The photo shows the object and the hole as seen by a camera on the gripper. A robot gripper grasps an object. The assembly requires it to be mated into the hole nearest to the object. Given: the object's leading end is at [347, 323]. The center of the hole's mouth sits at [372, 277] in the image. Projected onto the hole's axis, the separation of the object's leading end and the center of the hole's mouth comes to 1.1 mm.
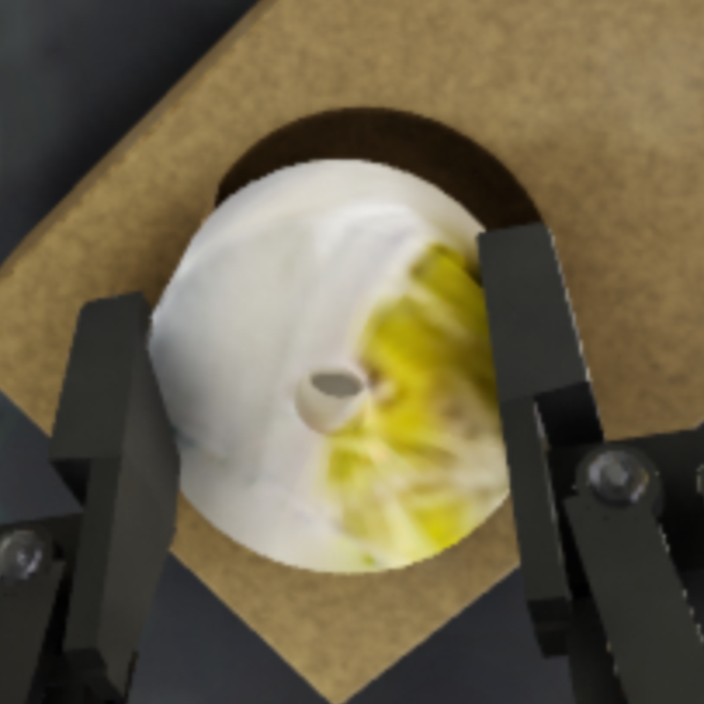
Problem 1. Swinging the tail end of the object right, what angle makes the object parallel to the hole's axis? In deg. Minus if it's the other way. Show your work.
Leading end at [347, 323]
10 mm back along its center line: [340, 364]
If it were straight, that would be at [340, 366]
The difference has a component of 0.3 px left
At about 9.2 px/mm, that's 0.3 / 9.2 = 0.0 mm
Its tail end leans asin(0.0 / 10) = 0° that way
Final answer: 0

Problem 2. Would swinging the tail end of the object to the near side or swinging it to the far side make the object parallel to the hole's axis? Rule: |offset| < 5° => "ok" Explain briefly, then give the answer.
If it were straight, the object would be seen about 27° from end-on
It's seen about 26° from end-on
Its tail end leans 27 - 26 = 1° to the near side, so its leading end points to the far side
Final answer: ok

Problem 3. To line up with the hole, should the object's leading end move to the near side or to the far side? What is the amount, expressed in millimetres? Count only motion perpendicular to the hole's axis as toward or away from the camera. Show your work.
Leading end at [347, 323], hole at [372, 277]
Gap along the axis ≈ 1.1 mm
Pushed straight in, it lands at [348, 318]
Its miss has a component of 44.7 px to the far side
Scale that way ≈ 7.84 px/mm
Offset = 44.7 / 7.84 = 5.7 mm
Final answer: 5.7 mm to the near side

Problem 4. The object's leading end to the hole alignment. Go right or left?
right
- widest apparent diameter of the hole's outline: 363 px
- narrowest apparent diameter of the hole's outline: 327 px
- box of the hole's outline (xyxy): [195, 107, 556, 437]
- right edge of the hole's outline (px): [554, 312]
